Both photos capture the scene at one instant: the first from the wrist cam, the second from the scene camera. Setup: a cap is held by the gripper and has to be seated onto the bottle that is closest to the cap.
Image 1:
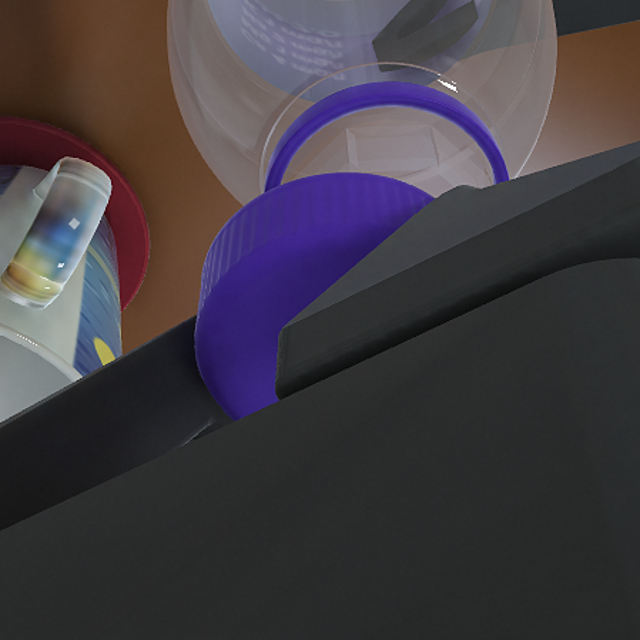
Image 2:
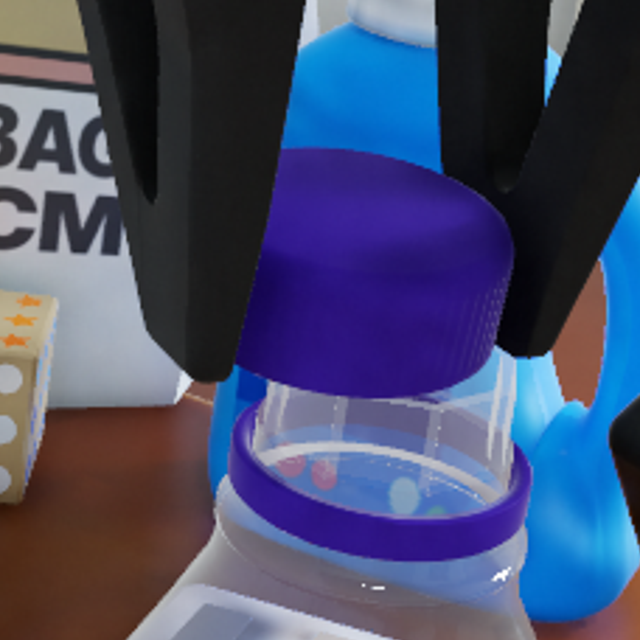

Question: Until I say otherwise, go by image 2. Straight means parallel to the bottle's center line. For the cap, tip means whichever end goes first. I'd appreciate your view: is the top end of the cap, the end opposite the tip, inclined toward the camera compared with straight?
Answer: Yes
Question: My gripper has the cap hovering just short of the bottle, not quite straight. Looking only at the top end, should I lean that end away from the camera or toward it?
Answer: Away from the camera.
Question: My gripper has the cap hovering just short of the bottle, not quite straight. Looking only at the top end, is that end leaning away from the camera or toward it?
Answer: Toward the camera.
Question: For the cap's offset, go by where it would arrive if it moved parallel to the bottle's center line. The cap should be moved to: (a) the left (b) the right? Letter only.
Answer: b
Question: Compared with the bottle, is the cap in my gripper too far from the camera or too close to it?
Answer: It's too close to the camera.
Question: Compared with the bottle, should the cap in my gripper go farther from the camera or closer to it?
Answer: It should go farther from the camera.
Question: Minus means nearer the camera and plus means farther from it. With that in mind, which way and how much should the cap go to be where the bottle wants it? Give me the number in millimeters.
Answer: +2 mm
